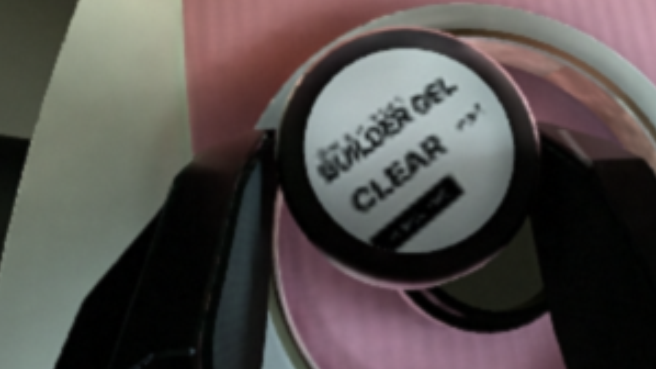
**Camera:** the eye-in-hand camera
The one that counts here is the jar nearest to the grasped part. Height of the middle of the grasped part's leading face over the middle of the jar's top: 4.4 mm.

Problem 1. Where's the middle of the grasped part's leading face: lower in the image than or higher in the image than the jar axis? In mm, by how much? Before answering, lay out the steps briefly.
Leading end at [402, 170], jar at [496, 217]
Gap along the axis ≈ 4.4 mm
Pushed straight on, it lands at [400, 175]
Its miss has a component of 41.7 px toward the top of the picture
Scale that way ≈ 6.02 px/mm
Offset = 41.7 / 6.02 = 6.9 mm
Answer: higher, 6.9 mm
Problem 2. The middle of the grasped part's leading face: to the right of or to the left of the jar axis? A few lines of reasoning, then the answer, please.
Leading end at [402, 170], jar at [496, 217]
Gap along the axis ≈ 4.4 mm
Pushed straight on, it lands at [400, 175]
Its miss has a component of 94.6 px to the left
Scale that way ≈ 6.02 px/mm
Offset = 94.6 / 6.02 = 15.7 mm
Answer: left
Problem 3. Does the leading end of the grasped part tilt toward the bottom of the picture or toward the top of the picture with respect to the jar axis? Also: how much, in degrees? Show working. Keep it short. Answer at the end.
Leading end at [402, 170]
10 mm back along its center line: [407, 155]
If it were straight, that would be at [408, 156]
The difference has a component of 0.4 px toward the top of the picture
At about 6.75 px/mm, that's 0.4 / 6.75 = 0.1 mm
Its back end leans asin(0.1 / 10) = 1° that way, so its leading end points toward the bottom of the picture
Answer: down, 1 degree
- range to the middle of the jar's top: 10.9 cm
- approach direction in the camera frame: [-0.04, 0.28, 0.96]
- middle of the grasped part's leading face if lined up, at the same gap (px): [502, 214]
